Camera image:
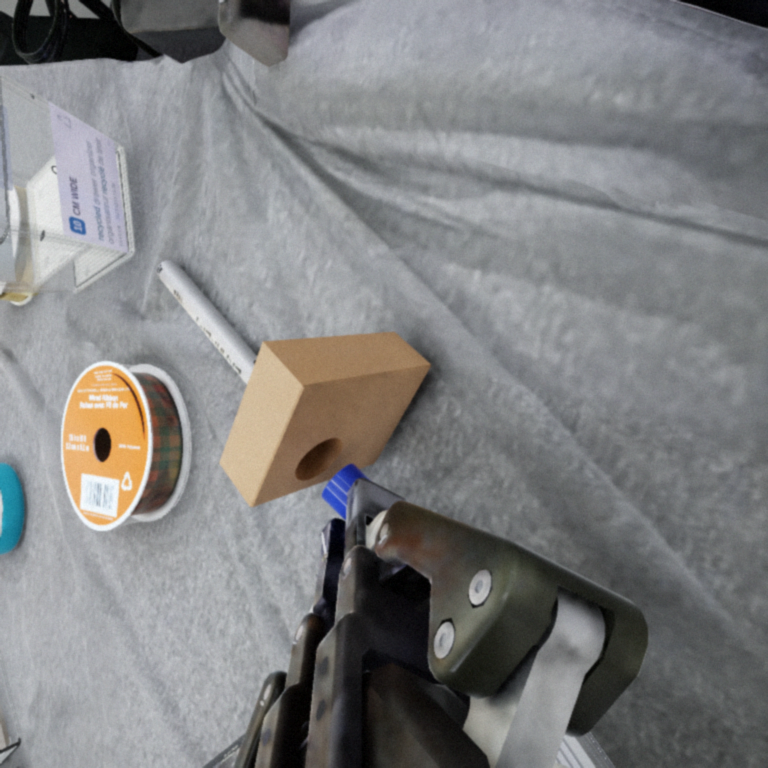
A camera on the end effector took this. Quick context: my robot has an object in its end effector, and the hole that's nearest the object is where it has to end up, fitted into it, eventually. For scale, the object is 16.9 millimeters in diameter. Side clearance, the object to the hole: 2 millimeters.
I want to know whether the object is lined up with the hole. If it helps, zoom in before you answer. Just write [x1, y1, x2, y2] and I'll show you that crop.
[300, 420, 400, 520]
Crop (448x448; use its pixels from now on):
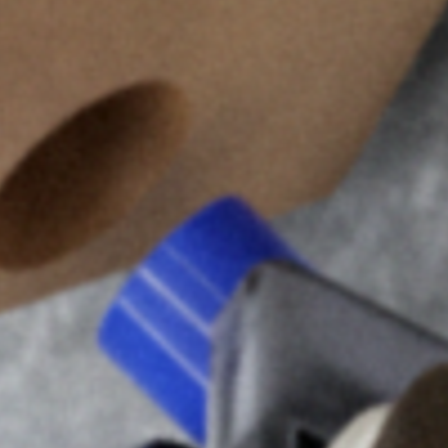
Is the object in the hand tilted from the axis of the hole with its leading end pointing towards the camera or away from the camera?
towards
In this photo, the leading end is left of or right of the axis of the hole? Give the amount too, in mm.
right, 0.2 mm
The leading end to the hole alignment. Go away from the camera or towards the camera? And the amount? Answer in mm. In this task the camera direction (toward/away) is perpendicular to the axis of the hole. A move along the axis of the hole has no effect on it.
towards, 7.4 mm
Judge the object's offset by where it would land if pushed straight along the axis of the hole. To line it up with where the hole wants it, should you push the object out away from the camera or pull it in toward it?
Pull in
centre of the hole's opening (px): (87, 177)
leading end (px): (169, 270)
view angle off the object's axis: 76°
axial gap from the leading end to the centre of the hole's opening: 7.8 mm
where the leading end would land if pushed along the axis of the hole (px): (114, 204)
